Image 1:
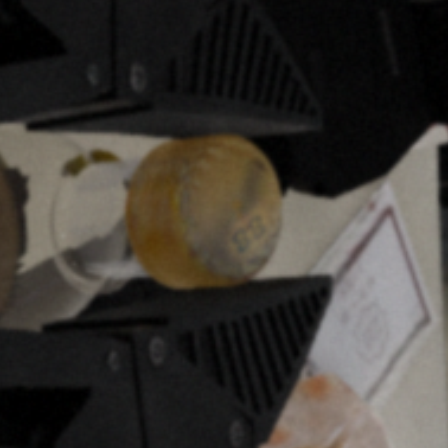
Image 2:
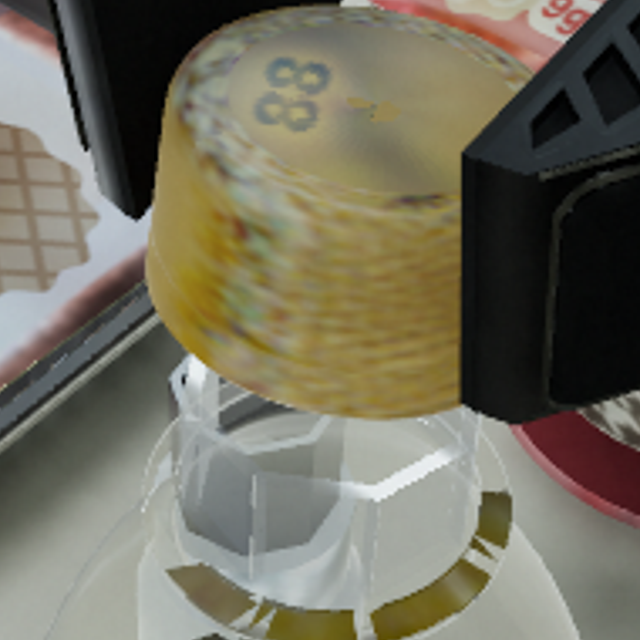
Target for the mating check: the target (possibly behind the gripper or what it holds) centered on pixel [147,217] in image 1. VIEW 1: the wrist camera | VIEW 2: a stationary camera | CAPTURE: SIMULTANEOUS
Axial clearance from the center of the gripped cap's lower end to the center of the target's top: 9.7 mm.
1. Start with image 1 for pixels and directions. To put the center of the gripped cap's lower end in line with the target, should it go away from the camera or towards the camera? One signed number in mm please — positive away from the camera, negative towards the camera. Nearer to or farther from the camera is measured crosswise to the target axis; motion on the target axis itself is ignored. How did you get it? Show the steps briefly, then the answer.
Image 1: leading end at (180, 214), target at (147, 217)
Image 2: leading end at (346, 290), target at (336, 378)
Let g be the gap along the axis, d the offset away from image 1's camera, and s the offset downward in image 1
s ≈ 0.0 mm
In image 1 it looks 7.0 mm out along the axis: 0.75 g + 0.66 d = 7.0
In image 2 it looks 6.8 mm out along the axis: 0.68 g - 0.62 d + 0.39 s = 6.8
Solving: g = 9.7 mm, d = -0.4 mm
So: 0.4
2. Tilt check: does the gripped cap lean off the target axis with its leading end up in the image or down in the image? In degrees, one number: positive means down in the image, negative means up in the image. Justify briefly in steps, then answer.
Leading end at (180, 214)
10 mm back along its center line: (212, 211)
If it were straight, that would be at (217, 210)
The difference has a component of 0.5 px down in the image
At about 4.97 px/mm, that's 0.5 / 4.97 = 0.1 mm
Its rear end leans asin(0.1 / 10) = 1° that way, so its leading end points up in the image
So: -1
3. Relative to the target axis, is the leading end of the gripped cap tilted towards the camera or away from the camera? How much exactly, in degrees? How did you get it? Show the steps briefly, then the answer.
If it were straight, the gripped cap would be seen about 50° from end-on
It's seen about 41° from end-on
Its rear end leans 50 - 41 = 9° towards the camera, so its leading end points away from the camera
So: Away, 9 deg
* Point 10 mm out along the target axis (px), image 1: (182, 213)
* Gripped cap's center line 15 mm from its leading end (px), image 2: (375, 125)
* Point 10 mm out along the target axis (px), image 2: (343, 290)
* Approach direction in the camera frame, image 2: [-0.08, 0.64, 0.76]
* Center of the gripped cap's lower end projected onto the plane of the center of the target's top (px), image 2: (339, 375)
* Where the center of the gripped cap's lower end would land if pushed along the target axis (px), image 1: (146, 217)
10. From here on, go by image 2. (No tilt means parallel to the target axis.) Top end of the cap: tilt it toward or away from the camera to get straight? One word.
toward
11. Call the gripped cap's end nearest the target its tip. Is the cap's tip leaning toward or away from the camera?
It's leaning toward the camera.
